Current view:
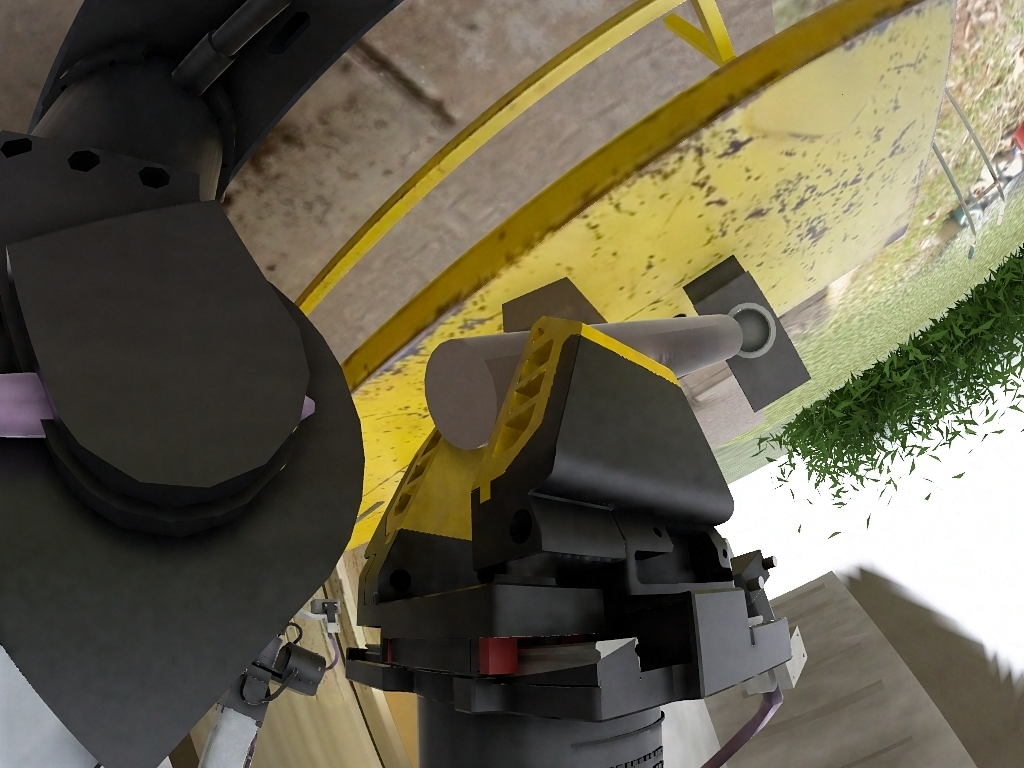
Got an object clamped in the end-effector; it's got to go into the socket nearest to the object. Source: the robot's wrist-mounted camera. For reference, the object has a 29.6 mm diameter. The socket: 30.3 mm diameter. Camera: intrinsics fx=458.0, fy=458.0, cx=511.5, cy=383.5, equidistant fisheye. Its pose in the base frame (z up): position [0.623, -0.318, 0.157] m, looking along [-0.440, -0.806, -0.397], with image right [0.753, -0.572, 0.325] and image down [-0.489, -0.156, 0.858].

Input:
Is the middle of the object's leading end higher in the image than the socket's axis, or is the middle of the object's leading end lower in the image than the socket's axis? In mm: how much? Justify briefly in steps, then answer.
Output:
Leading end at (722, 336), socket at (749, 330)
Gap along the axis ≈ 8.7 mm
Pushed straight in, it lands at (722, 336)
Its miss has a component of 7.4 px toward the bottom of the picture
Scale that way ≈ 1.48 px/mm
Offset = 7.4 / 1.48 = 5.0 mm
Final answer: Lower, 5.0 mm
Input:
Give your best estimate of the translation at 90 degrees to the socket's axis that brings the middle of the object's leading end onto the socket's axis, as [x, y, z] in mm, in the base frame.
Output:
[18.9, -1.8, 5.8]
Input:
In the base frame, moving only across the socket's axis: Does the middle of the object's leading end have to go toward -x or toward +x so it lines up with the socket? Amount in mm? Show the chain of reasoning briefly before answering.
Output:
Move to the right ≈ 19.2 mm, along [0.84, -0.16, 0.51]
Move toward the bottom of the picture ≈ -5.0 mm, along [-0.54, -0.25, 0.81]
x: 19.2 × 0.84 + -5.0 × -0.54 = 18.8 mm
Final answer: +x, 18.8 mm
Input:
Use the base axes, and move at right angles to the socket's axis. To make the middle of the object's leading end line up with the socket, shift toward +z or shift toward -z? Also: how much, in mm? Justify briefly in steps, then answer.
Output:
Move to the right ≈ 19.2 mm, along [0.84, -0.16, 0.51]
Move toward the bottom of the picture ≈ -5.0 mm, along [-0.54, -0.25, 0.81]
z: 19.2 × 0.51 + -5.0 × 0.81 = 5.7 mm
Final answer: +z, 5.7 mm
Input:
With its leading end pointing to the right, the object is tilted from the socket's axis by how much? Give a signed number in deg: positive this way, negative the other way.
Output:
17
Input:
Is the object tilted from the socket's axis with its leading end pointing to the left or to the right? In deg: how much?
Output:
Right, 17°
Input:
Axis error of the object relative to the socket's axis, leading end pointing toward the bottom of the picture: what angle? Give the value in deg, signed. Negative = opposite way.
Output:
-4
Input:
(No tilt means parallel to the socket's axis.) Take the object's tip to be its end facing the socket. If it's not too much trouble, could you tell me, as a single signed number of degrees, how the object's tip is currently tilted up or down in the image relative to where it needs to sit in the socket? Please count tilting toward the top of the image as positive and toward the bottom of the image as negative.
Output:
+4°
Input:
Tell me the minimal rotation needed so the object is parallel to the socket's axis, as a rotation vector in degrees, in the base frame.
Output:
[6, 5, -15]
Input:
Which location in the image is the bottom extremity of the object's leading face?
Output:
(721, 359)
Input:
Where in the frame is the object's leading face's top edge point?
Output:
(721, 314)
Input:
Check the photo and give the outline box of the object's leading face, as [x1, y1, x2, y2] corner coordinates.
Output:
[701, 314, 742, 359]
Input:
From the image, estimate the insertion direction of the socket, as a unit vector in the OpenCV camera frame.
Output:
[0.45, -0.11, 0.89]
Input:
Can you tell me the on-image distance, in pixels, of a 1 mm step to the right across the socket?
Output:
1.4
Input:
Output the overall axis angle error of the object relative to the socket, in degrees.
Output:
17°
